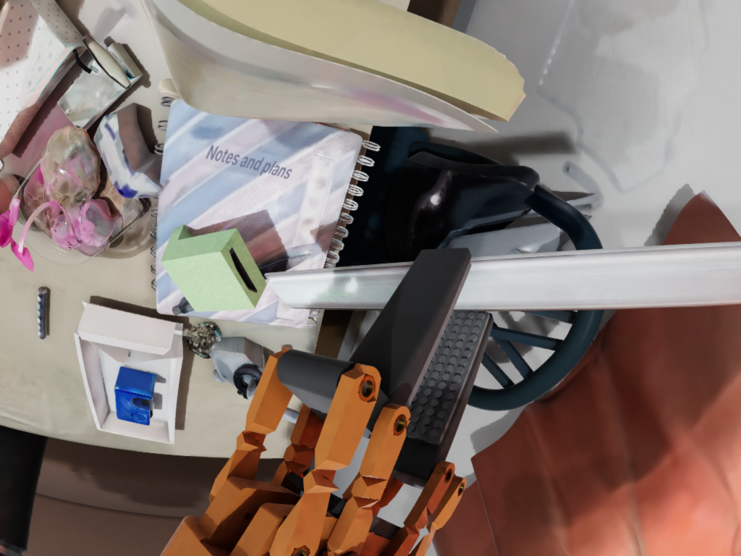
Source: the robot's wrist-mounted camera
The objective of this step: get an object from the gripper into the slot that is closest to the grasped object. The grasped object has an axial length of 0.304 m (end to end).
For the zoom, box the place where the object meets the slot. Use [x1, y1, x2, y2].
[180, 120, 470, 410]
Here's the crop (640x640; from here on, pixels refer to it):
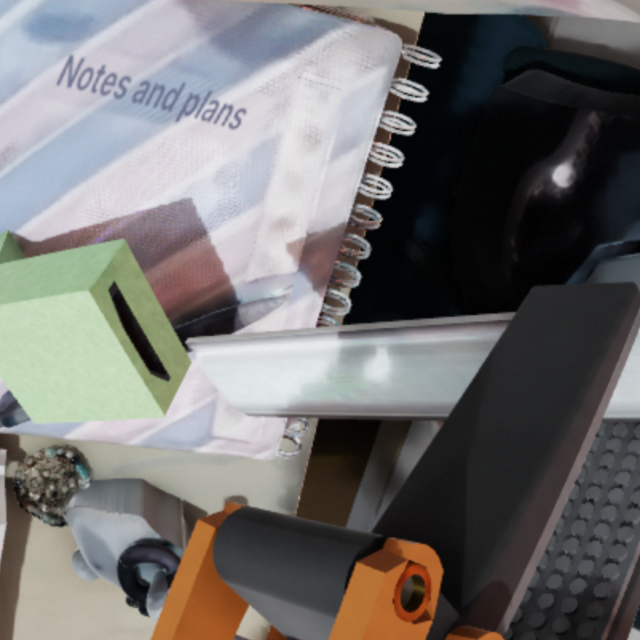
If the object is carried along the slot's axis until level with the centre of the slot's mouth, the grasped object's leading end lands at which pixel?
(131, 387)
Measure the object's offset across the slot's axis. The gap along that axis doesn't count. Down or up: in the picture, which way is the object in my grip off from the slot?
down
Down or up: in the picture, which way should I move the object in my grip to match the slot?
up
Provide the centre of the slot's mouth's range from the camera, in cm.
24.7 cm
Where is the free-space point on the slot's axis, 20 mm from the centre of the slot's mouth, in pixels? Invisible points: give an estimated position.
(192, 332)
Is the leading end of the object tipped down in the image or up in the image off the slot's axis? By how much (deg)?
up, 1 degree
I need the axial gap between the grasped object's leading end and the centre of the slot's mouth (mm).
30.5 mm
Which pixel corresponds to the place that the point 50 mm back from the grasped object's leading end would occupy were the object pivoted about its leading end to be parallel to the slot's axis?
(384, 368)
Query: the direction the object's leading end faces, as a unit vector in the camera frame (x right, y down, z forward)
[-0.80, 0.04, 0.59]
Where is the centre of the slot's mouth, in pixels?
(138, 338)
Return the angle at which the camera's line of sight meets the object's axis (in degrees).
39 degrees
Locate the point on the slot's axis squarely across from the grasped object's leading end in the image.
(222, 329)
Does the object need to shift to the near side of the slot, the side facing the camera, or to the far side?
far
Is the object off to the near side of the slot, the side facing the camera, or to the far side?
near
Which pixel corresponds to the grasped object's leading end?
(217, 381)
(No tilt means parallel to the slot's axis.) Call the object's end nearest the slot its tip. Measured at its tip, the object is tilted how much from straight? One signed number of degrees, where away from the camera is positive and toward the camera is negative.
+20°
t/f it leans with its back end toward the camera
true
